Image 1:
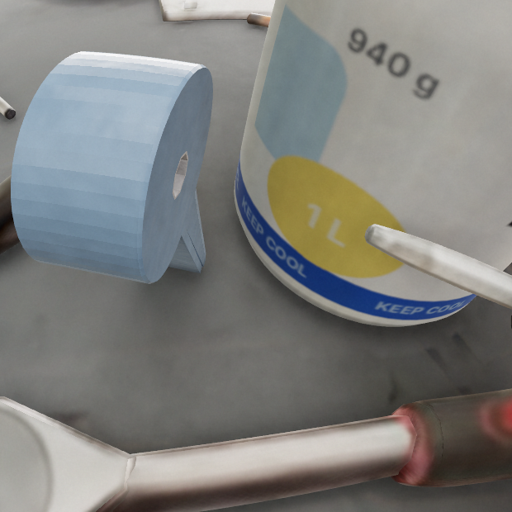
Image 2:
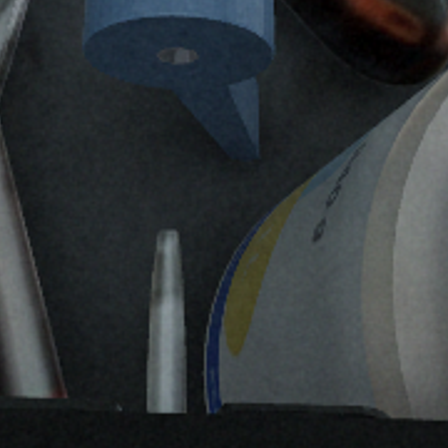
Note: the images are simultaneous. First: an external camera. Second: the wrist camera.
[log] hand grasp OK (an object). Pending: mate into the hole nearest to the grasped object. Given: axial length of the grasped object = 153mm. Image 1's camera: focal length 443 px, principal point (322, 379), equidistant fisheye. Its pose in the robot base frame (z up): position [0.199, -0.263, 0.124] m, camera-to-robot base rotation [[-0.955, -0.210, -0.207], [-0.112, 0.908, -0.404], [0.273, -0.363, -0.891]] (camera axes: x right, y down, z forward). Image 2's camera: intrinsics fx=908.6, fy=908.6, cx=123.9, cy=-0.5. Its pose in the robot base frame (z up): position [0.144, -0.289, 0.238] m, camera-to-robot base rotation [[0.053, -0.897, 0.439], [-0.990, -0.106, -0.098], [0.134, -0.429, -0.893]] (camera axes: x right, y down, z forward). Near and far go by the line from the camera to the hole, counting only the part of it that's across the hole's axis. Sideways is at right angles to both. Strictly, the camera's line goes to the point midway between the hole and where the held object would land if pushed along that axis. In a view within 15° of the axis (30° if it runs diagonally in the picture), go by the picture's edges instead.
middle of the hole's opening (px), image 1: (180, 175)
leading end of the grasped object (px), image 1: (368, 232)
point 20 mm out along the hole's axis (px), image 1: (292, 200)
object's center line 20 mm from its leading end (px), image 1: (454, 268)
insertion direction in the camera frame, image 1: [-0.96, -0.21, -0.21]
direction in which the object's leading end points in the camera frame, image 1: [-0.91, -0.22, -0.36]
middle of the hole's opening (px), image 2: (177, 55)
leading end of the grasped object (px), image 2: (168, 229)
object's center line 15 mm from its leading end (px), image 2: (167, 313)
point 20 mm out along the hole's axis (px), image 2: (174, 151)
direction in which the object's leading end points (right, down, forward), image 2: [0.03, -0.96, 0.29]
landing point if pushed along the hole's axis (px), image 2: (173, 59)
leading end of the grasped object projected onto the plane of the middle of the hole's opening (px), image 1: (179, 185)

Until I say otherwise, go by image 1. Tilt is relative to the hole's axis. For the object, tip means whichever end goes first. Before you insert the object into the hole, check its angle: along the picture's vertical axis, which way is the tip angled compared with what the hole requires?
Up

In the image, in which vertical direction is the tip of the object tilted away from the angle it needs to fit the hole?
Up

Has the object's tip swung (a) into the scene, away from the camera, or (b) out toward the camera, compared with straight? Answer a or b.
b

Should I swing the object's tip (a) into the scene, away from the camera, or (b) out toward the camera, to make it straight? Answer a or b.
a

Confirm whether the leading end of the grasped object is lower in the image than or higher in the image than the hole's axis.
lower

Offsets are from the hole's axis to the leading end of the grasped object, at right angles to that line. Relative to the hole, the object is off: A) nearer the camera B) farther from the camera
B
